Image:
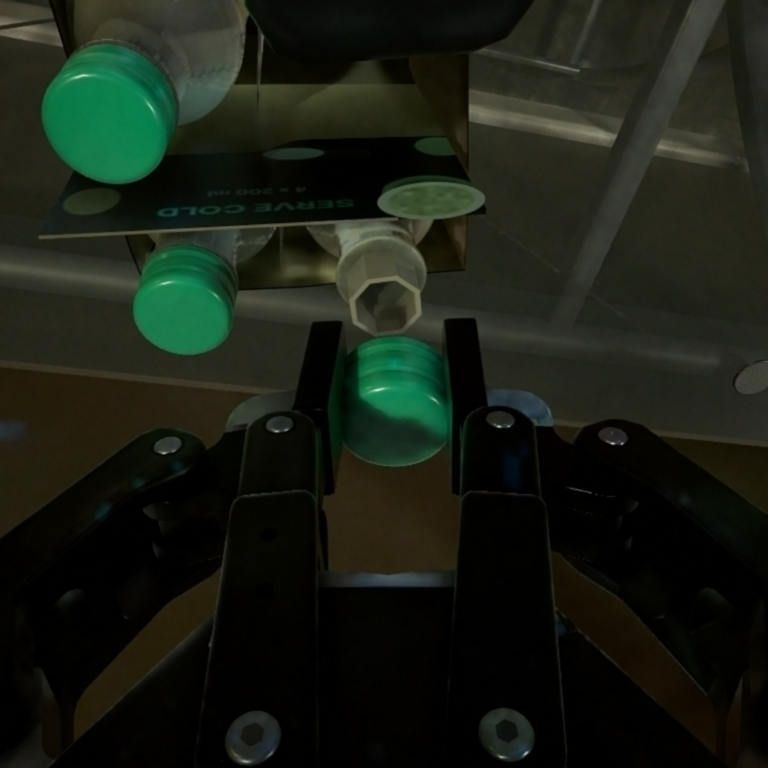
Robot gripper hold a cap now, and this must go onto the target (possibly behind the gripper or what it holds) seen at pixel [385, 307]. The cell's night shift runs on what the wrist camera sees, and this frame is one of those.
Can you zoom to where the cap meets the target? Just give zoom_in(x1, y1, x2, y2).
zoom_in(190, 160, 510, 480)
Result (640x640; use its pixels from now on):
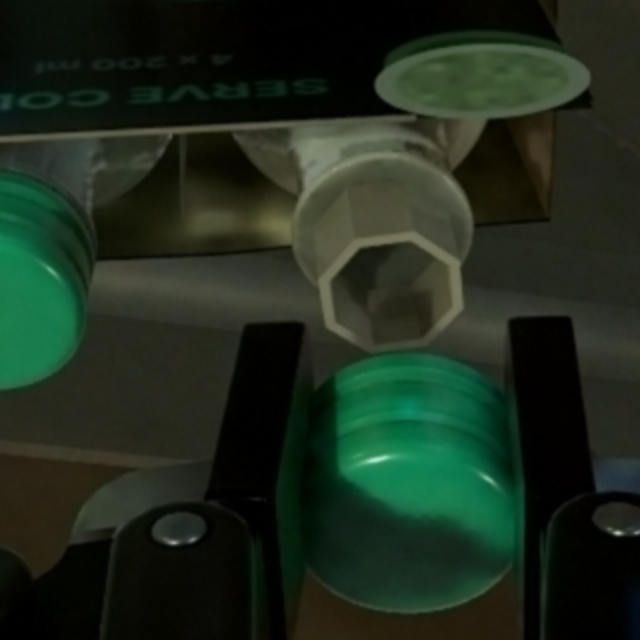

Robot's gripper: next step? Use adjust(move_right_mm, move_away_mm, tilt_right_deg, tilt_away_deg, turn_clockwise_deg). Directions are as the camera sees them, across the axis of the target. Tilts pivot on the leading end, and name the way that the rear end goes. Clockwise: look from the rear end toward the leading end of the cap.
adjust(0.7, 3.1, 6, 1, 0)
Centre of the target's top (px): (391, 294)
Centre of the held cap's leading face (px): (408, 438)
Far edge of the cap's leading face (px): (420, 516)
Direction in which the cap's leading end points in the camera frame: [0.01, -0.66, 0.75]
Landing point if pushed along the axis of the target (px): (383, 276)
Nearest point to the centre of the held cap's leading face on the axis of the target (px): (417, 456)
